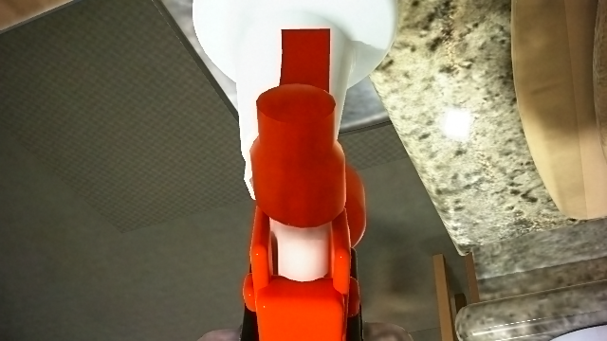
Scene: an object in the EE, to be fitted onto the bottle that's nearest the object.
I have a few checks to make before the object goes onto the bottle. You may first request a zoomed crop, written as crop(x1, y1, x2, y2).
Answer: crop(140, 11, 470, 341)
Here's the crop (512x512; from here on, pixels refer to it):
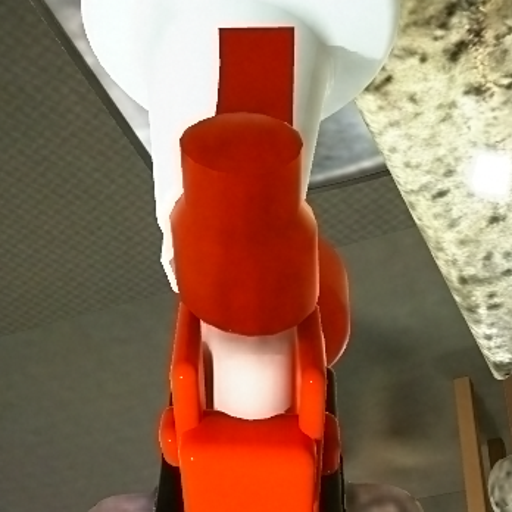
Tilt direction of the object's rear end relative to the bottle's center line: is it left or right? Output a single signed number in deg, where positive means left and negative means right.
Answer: 1
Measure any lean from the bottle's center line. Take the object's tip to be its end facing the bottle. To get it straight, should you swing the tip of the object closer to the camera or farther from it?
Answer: closer
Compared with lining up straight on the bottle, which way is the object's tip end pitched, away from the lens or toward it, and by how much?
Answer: Away from the lens, 13°
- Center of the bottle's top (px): x=225, y=269
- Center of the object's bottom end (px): x=267, y=286
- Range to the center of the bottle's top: 22.0 cm
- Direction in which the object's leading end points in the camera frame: [0.04, -0.59, 0.80]
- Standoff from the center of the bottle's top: 6.7 mm
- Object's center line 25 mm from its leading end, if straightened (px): x=265, y=389
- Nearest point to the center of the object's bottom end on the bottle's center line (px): x=224, y=294
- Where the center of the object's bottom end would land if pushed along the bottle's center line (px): x=267, y=261
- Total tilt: 13 degrees
